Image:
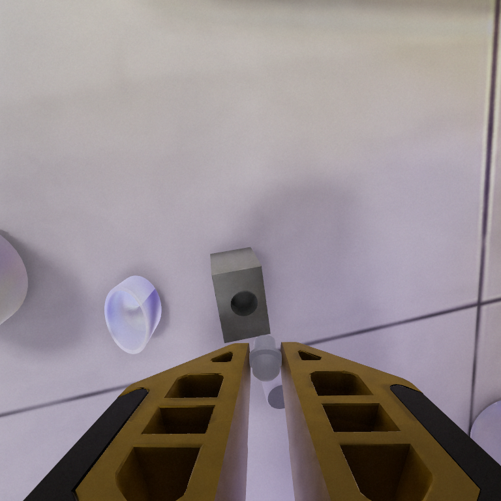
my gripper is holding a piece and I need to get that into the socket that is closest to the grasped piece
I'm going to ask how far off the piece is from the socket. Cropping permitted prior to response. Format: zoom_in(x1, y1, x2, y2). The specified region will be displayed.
zoom_in(190, 270, 320, 400)
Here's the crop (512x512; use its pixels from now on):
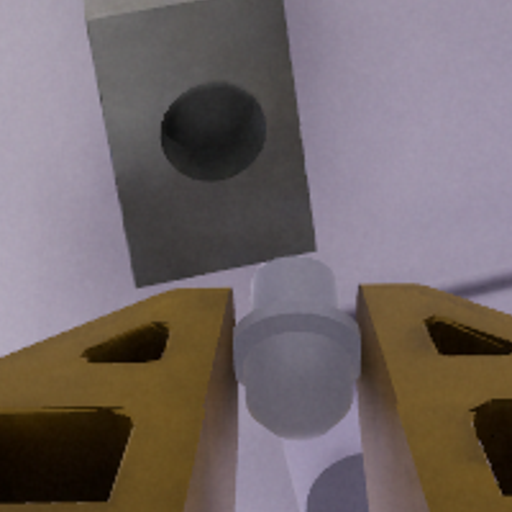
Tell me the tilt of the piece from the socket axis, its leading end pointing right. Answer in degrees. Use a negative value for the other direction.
13
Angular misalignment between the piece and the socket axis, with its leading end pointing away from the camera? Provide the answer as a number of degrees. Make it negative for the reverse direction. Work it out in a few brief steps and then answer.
Leading end at (294, 286)
10 mm back along its center line: (298, 389)
If it were straight, that would be at (319, 359)
The difference has a component of 26.9 px away from the camera
At about 11.04 px/mm, that's 26.9 / 11.04 = 2.4 mm
Its rear end leans asin(2.4 / 10) = 14° that way, so its leading end points toward the camera
Final answer: -14
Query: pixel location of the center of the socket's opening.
(213, 132)
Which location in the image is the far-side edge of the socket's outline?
(228, 178)
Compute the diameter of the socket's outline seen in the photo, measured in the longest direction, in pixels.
107 px
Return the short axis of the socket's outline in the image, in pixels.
97 px
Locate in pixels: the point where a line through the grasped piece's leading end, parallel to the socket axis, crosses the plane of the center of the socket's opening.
(240, 130)
